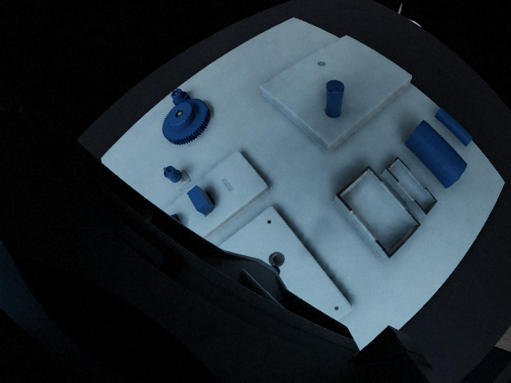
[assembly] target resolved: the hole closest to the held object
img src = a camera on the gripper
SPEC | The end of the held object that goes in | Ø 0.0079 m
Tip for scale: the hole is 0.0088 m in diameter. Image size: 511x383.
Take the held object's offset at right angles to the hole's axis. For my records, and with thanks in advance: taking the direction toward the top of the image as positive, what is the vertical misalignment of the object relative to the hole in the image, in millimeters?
-8 mm
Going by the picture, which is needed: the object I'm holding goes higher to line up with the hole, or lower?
higher
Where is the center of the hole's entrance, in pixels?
[276, 259]
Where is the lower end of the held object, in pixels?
[274, 271]
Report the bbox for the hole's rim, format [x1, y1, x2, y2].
[271, 254, 282, 264]
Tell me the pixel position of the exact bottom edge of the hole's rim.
[276, 264]
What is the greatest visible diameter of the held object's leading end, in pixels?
12 px
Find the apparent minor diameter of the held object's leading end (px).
11 px
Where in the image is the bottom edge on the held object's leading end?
[274, 277]
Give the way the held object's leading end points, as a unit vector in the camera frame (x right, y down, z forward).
[0.48, 0.24, 0.84]
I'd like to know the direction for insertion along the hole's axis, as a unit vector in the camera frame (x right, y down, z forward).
[0.24, 0.31, 0.92]
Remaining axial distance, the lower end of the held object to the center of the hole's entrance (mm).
Unclear when looking along the axis: roughly 20 to 39 mm. A side view would settle it.
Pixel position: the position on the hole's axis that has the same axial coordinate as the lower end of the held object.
[269, 258]
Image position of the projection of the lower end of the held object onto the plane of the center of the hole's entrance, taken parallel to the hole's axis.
[281, 269]
